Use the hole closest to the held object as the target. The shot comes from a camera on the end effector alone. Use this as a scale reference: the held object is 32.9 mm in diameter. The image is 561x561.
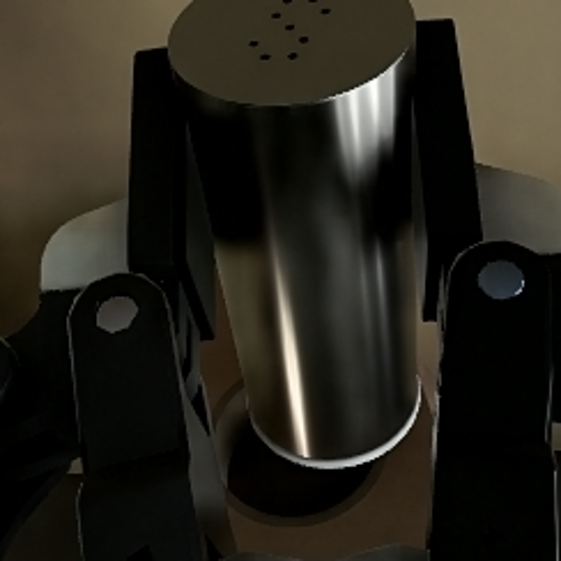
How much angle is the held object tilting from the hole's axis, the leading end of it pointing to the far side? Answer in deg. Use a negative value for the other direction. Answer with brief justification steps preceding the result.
Leading end at x=333, y=395
50 mm back along its center line: x=309, y=202
If it were straight, that would be at x=305, y=230
The difference has a component of 28.0 px to the far side
At about 5.14 px/mm, that's 28.0 / 5.14 = 5.4 mm
Its rear end leans asin(5.4 / 50) = 6° that way, so its leading end points to the near side
Answer: -6
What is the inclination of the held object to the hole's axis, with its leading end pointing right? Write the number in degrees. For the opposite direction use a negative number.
-2
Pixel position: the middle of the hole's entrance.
x=294, y=439
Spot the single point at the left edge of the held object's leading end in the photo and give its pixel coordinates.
x=248, y=411
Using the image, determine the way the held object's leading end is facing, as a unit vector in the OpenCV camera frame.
[0.11, 0.64, 0.76]
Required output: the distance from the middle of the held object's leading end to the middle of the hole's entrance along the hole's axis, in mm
16.2 mm
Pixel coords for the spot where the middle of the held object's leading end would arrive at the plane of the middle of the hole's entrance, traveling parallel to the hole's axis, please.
x=339, y=434
